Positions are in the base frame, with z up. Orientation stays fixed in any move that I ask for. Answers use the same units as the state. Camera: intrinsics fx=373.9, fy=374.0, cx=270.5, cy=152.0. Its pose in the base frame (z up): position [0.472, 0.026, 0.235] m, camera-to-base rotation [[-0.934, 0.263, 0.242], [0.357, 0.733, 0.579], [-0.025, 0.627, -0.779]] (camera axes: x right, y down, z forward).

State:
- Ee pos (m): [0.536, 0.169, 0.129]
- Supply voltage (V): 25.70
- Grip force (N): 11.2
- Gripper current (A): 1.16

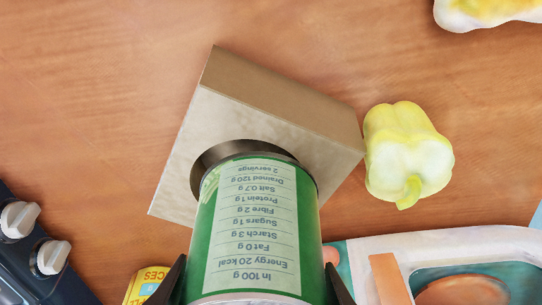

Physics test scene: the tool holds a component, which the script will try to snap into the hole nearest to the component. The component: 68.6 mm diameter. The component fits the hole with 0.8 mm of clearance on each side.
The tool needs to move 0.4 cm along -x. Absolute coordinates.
[0.532, 0.169, 0.129]
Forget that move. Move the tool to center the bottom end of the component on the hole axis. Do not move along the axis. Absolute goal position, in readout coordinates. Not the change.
[0.542, 0.166, 0.129]
